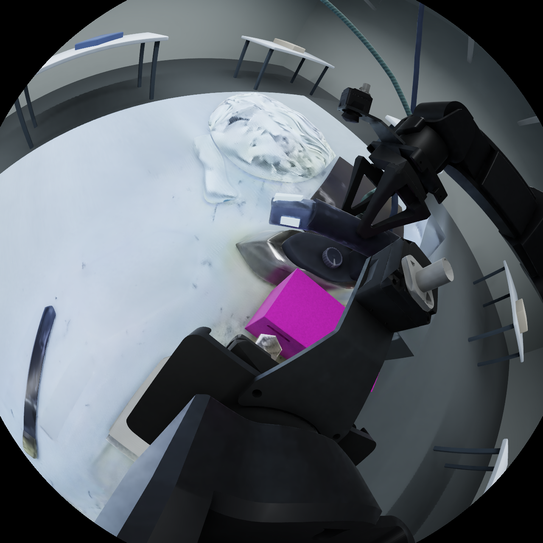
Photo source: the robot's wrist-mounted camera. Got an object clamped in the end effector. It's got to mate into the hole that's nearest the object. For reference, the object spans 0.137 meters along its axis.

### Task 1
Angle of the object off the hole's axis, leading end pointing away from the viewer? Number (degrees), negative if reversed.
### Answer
3
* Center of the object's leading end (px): (275, 335)
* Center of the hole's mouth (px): (279, 333)
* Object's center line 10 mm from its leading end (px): (269, 344)
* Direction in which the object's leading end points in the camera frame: [0.50, -0.65, 0.57]
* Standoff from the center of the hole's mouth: 5.6 mm
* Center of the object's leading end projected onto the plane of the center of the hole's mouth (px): (278, 331)
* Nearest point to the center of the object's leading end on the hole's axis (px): (276, 338)
